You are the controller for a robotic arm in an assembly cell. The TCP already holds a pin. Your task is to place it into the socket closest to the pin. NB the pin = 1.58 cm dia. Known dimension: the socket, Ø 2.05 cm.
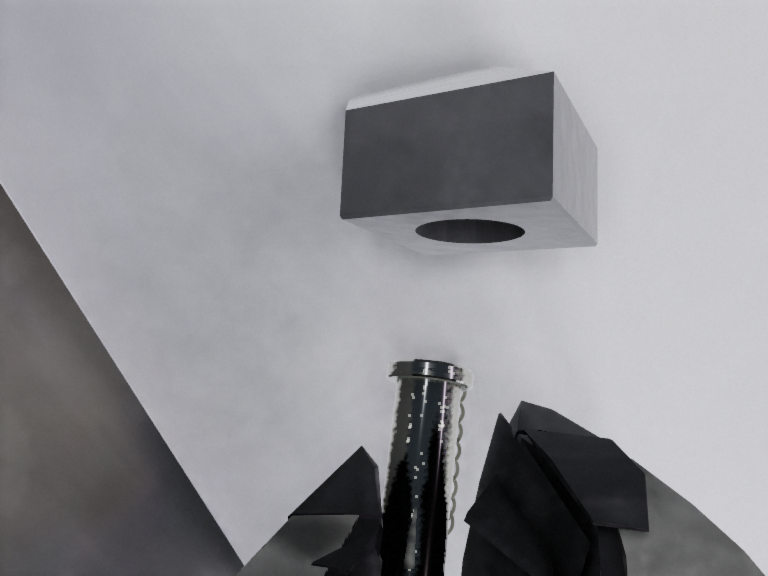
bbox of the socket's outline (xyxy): [415, 219, 525, 243]
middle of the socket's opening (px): (469, 232)
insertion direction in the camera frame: [0.04, -0.99, 0.13]
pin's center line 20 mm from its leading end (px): (418, 480)
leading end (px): (430, 367)

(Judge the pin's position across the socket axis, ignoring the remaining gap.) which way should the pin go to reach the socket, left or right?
right

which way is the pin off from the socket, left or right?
left

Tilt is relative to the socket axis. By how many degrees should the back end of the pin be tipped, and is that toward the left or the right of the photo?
4°, toward the right.

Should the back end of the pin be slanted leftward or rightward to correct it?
It should be slanted rightward.
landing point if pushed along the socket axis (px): (435, 230)
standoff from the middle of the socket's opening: 25.7 mm

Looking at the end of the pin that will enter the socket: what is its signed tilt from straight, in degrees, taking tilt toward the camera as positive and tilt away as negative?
-10°

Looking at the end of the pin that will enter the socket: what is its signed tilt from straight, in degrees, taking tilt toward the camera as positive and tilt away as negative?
-10°
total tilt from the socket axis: 11°
